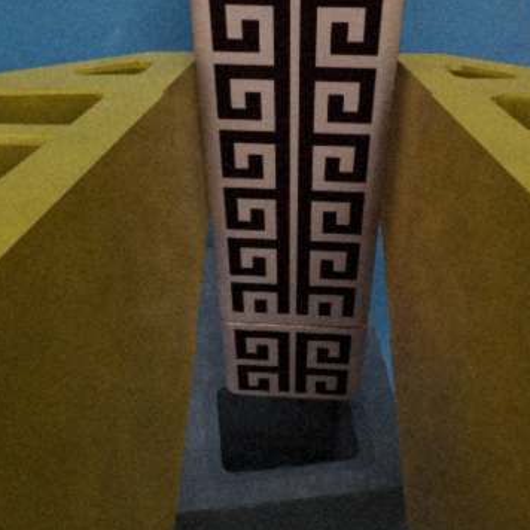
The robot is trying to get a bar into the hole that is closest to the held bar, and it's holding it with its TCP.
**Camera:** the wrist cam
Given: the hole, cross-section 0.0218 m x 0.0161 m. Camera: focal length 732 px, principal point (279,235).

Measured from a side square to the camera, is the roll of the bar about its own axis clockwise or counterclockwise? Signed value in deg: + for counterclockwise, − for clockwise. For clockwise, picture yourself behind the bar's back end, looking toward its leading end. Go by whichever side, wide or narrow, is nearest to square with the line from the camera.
-3
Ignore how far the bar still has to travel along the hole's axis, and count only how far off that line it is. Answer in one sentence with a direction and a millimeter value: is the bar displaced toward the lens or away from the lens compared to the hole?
It is displaced 2.3 mm toward the lens.
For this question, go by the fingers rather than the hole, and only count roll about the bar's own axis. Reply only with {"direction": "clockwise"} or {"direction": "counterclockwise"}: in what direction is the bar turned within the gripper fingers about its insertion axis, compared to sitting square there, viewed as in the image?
{"direction": "clockwise"}
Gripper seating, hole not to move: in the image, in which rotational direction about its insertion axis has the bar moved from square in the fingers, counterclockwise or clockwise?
Clockwise
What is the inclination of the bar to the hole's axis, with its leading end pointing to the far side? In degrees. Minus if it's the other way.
-1
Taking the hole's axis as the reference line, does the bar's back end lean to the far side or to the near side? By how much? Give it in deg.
far side, 1 degree
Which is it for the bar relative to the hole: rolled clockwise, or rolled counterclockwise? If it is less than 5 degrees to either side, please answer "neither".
clockwise
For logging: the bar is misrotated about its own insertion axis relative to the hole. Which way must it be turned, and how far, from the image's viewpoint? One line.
counterclockwise 11 degrees
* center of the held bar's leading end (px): (293,365)
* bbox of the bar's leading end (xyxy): [226, 329, 355, 406]
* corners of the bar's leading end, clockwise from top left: (236,329), (354,334), (355,406), (226,399)
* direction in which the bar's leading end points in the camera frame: [0.01, 0.73, 0.68]
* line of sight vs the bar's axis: 37 degrees
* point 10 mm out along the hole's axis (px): (286,386)
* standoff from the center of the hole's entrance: 18.4 mm
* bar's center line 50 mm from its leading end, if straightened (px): (303,56)
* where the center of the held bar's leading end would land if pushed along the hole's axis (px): (290,433)
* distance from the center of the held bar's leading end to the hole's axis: 2.4 mm
